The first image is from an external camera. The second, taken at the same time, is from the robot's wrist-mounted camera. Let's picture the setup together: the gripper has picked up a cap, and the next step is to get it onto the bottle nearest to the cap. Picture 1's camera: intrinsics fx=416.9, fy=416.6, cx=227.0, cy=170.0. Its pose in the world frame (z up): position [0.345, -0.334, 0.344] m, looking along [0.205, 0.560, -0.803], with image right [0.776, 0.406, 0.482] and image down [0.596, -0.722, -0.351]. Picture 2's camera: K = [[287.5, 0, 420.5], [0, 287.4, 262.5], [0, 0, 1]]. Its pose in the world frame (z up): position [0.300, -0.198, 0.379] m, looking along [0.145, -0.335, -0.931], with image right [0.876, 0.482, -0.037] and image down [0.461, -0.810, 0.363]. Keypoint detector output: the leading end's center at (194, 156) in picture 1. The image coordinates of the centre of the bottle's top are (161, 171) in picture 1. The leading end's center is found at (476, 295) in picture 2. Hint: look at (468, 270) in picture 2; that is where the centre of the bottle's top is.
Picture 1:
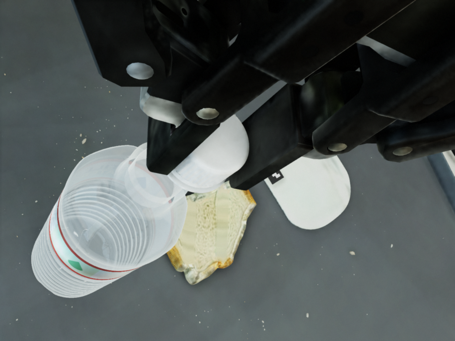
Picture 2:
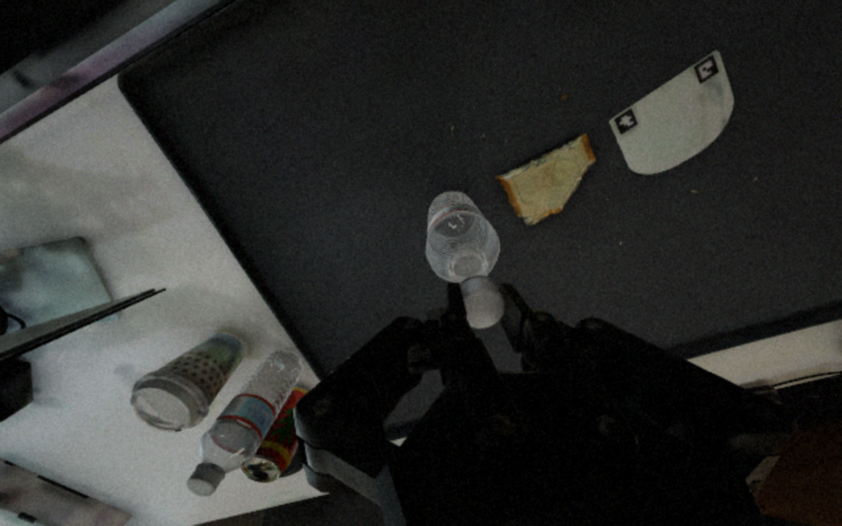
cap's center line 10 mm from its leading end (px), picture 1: (207, 144)
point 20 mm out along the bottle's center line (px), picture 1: (180, 152)
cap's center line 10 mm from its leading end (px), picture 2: (479, 303)
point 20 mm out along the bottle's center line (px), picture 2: (472, 283)
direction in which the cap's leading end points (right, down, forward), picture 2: [0.01, -0.35, 0.94]
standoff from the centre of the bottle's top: 28 mm
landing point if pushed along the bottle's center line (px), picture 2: (471, 276)
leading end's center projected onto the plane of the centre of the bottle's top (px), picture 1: (165, 182)

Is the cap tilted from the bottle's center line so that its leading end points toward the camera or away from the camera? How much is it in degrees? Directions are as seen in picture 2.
away, 0.4°

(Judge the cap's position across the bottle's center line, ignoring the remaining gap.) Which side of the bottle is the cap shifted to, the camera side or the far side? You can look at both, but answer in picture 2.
The far side, 5 mm.
